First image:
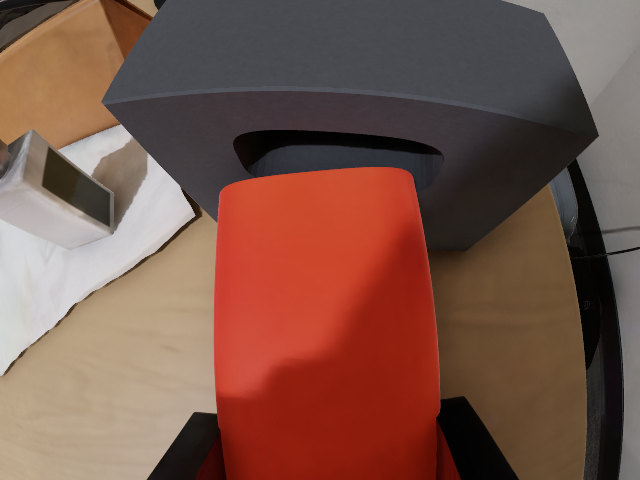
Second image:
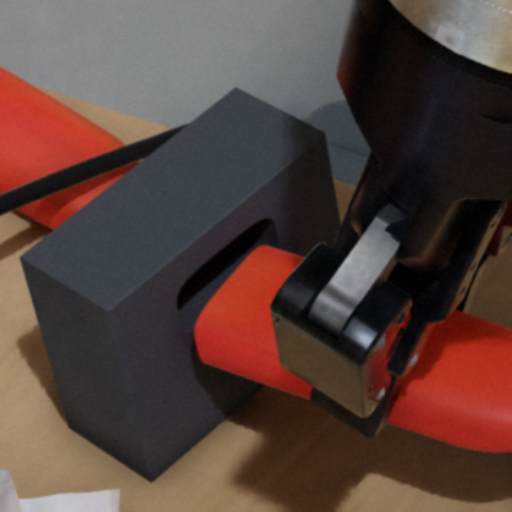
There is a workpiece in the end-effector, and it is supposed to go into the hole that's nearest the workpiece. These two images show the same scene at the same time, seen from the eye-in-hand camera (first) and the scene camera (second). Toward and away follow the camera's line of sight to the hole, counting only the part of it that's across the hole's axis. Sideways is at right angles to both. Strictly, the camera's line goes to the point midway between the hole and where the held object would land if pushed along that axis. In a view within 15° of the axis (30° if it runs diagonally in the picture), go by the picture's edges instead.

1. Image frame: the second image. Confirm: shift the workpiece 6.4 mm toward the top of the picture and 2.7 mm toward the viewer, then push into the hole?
Not yet. Swing the workpiece's rear end 10 deg toward the bottom of the picture and 3 deg toward the viewer, pivoting on its leading end. Then make that move, and slide it straight in.
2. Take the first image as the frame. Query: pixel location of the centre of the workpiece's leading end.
(316, 194)
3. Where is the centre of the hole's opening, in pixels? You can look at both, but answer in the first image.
(336, 163)
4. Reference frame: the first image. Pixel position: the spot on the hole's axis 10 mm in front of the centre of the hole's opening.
(331, 208)
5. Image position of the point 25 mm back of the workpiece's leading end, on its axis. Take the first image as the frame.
(323, 312)
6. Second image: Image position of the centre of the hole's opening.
(228, 275)
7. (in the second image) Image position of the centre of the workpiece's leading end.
(233, 303)
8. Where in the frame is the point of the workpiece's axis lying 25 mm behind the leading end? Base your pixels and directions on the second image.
(303, 326)
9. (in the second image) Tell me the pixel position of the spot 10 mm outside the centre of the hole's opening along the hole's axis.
(252, 289)
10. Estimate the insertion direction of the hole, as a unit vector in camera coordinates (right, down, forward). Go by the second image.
[-0.66, -0.38, 0.64]
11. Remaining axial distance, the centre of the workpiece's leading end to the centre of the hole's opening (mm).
4.7 mm
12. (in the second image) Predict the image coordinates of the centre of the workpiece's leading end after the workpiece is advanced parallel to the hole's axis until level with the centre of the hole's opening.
(222, 296)
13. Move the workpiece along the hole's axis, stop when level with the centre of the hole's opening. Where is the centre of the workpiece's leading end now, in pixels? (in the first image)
(319, 175)
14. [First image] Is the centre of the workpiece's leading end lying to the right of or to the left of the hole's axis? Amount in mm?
Left, 3.3 mm
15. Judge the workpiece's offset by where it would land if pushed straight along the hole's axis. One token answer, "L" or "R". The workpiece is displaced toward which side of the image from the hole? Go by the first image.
L
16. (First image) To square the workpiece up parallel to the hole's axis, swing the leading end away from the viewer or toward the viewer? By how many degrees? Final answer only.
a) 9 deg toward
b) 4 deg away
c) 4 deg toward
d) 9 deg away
c
